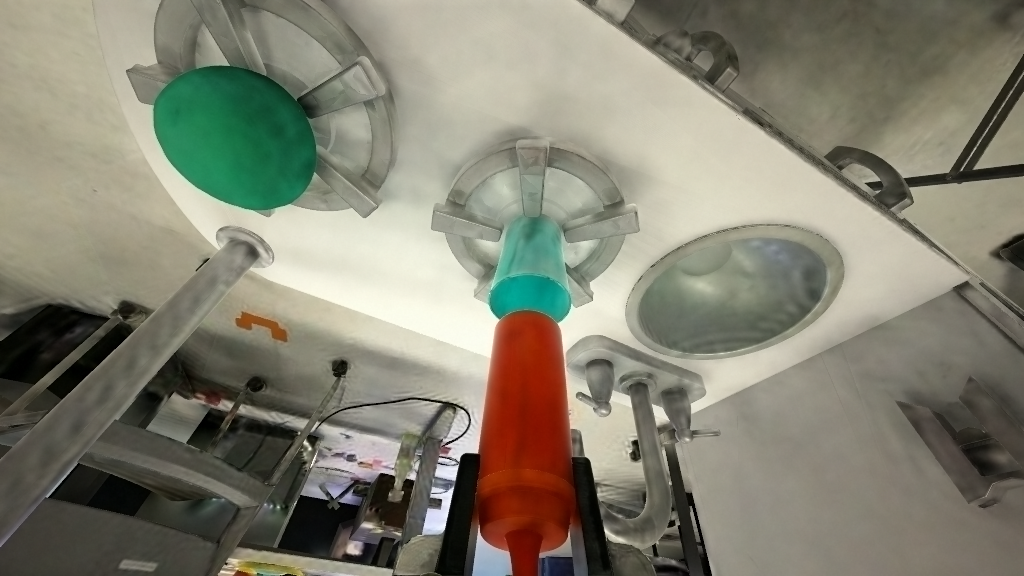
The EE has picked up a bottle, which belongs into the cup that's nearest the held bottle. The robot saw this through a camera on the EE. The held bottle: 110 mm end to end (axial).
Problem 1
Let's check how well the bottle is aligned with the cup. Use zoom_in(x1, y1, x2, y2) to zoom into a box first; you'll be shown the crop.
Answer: zoom_in(320, 76, 820, 576)
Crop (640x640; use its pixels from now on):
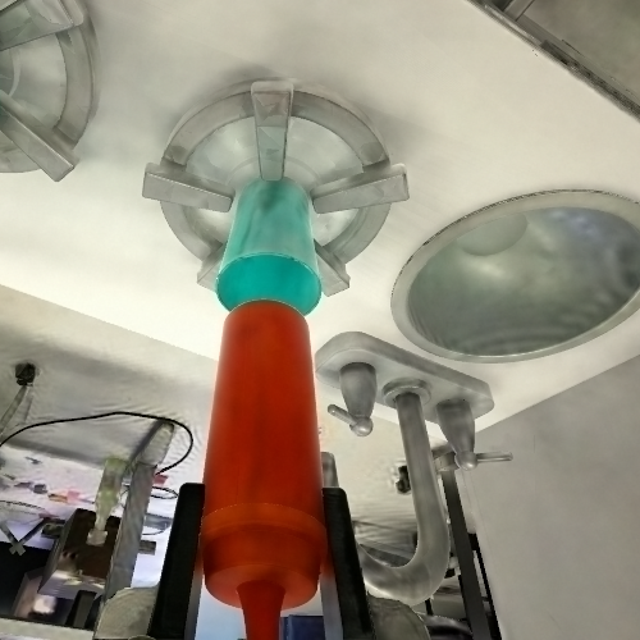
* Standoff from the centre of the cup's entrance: 26.2 mm
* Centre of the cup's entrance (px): (268, 292)
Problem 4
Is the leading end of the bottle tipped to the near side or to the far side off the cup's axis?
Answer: Far side
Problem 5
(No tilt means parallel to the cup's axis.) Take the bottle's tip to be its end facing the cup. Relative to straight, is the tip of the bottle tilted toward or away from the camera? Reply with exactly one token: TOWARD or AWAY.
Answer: AWAY
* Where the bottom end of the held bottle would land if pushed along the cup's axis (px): (268, 283)
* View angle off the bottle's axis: 45°
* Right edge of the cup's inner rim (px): (318, 295)
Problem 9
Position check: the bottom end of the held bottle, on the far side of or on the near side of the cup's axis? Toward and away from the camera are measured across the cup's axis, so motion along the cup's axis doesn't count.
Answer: Near side
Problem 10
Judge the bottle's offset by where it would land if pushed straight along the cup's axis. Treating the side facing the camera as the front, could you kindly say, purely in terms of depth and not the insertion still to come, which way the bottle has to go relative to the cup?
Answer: Toward the back
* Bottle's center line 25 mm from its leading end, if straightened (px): (262, 383)
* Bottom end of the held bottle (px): (265, 329)
